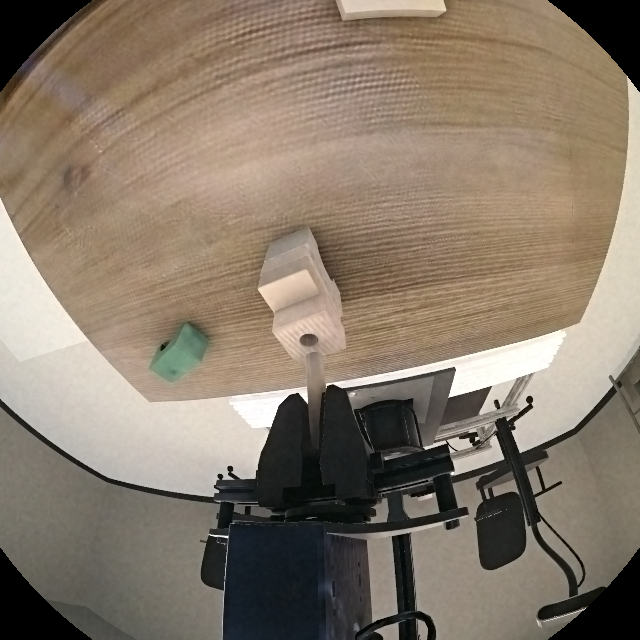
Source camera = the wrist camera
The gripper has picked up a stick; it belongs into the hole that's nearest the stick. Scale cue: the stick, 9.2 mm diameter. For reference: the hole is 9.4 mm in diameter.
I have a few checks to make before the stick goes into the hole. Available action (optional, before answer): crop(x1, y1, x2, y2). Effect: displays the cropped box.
crop(260, 310, 370, 420)
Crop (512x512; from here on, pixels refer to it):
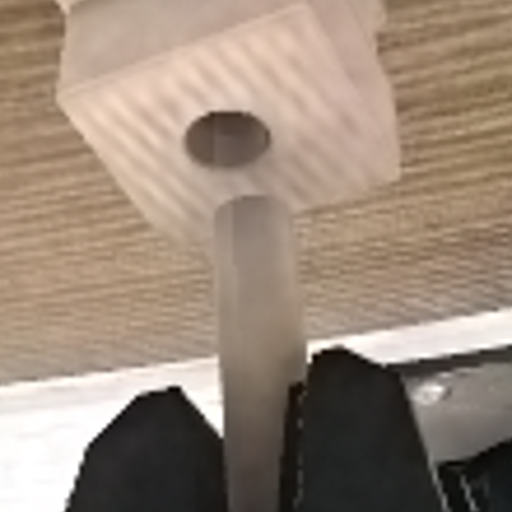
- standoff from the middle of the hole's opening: 0.006 m
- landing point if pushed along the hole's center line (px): (251, 176)
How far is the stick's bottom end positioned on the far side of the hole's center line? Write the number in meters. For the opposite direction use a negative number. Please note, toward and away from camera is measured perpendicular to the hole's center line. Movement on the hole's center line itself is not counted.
0.005
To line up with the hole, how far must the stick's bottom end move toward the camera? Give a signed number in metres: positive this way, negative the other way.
0.005
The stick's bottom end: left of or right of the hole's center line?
right
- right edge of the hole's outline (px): (271, 143)
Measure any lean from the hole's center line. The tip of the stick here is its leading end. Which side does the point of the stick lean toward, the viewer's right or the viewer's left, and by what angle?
The viewer's left, 3°
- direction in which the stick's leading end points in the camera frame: [-0.08, -0.74, 0.67]
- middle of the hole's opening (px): (227, 143)
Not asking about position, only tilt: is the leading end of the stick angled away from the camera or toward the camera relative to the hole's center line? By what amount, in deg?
toward, 7°
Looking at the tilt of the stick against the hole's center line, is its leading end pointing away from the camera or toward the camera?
toward
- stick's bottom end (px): (251, 217)
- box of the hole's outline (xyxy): [185, 113, 270, 173]
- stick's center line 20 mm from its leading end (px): (264, 376)
